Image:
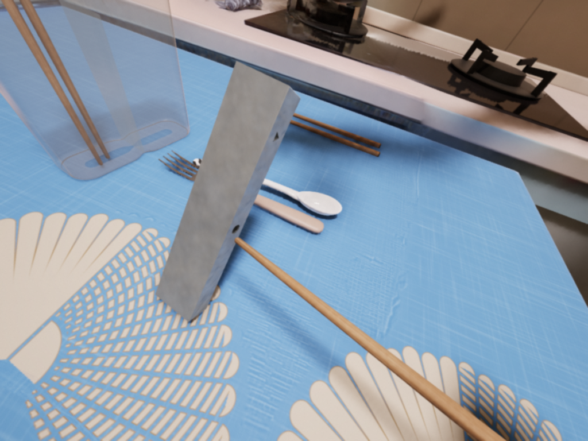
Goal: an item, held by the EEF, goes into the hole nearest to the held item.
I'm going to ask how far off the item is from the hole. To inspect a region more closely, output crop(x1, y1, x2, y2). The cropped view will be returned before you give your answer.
crop(190, 180, 290, 280)
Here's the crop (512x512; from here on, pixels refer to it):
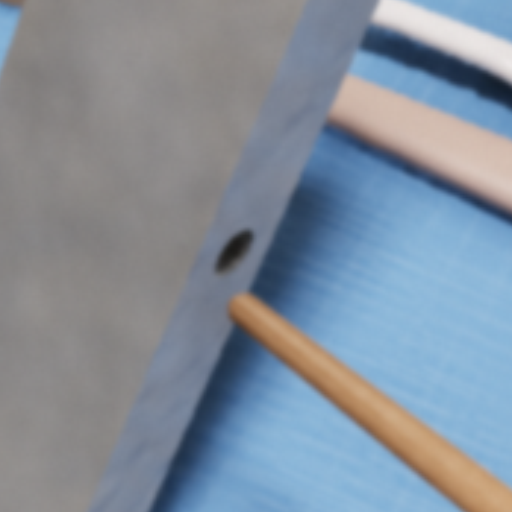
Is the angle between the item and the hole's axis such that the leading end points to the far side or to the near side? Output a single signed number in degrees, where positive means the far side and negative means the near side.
8
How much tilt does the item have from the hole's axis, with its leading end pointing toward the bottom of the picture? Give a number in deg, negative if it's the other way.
-3
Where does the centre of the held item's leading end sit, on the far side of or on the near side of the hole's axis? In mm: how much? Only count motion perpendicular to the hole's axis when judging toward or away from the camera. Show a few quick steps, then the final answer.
Leading end at (235, 302), hole at (234, 253)
Gap along the axis ≈ 4.6 mm
Pushed straight in, it lands at (204, 281)
Its miss has a component of 7.5 px to the near side
Scale that way ≈ 3.37 px/mm
Offset = 7.5 / 3.37 = 2.2 mm
Answer: Near side, 2.2 mm
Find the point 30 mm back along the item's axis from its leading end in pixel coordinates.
(427, 453)
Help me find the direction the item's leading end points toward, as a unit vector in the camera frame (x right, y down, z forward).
[-0.78, -0.51, 0.36]
